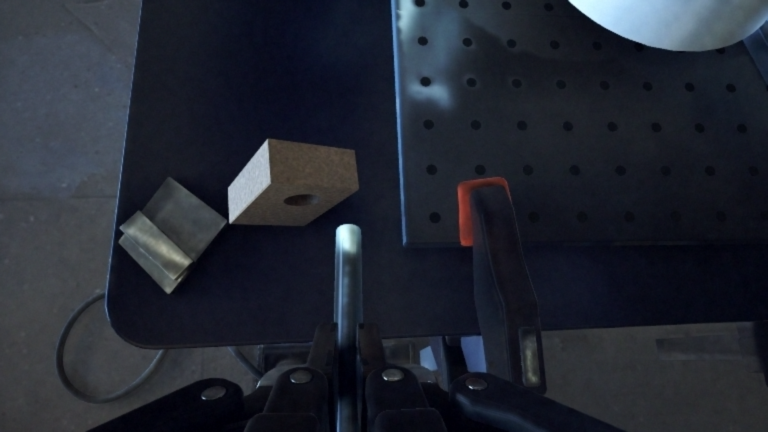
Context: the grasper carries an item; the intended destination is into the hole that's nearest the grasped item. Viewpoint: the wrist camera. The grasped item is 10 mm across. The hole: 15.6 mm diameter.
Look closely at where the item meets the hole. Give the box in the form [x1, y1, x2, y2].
[270, 140, 460, 330]
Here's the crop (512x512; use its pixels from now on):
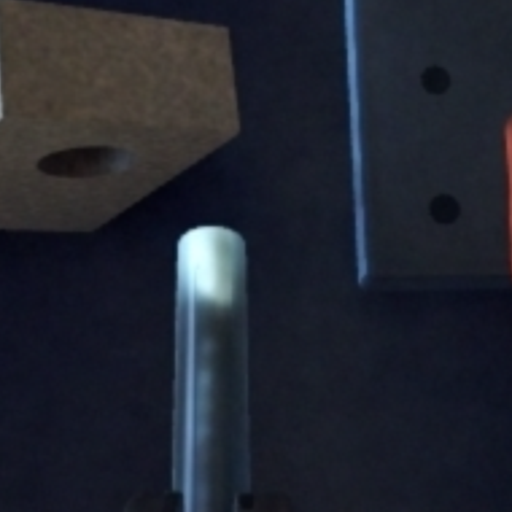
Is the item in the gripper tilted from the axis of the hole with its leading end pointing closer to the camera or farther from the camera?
Farther
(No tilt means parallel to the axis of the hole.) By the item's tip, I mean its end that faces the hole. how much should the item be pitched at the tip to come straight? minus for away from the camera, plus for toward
+21°
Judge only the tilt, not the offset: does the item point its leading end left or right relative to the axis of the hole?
Right
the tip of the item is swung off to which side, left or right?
right
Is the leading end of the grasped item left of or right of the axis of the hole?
Right
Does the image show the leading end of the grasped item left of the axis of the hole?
No
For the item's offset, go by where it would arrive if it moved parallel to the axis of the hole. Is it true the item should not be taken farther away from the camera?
No
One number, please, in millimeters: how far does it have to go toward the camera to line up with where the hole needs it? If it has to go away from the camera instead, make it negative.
-8.2 mm
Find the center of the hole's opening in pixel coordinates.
[87, 162]
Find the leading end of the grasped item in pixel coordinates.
[211, 243]
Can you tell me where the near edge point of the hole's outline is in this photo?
[83, 146]
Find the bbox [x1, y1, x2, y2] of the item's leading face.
[177, 224, 245, 262]
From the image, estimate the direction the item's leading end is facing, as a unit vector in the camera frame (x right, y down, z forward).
[-0.04, -0.80, 0.59]
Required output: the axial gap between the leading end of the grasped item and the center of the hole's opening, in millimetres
17.0 mm
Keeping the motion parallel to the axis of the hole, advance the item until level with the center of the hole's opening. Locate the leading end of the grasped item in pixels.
[199, 135]
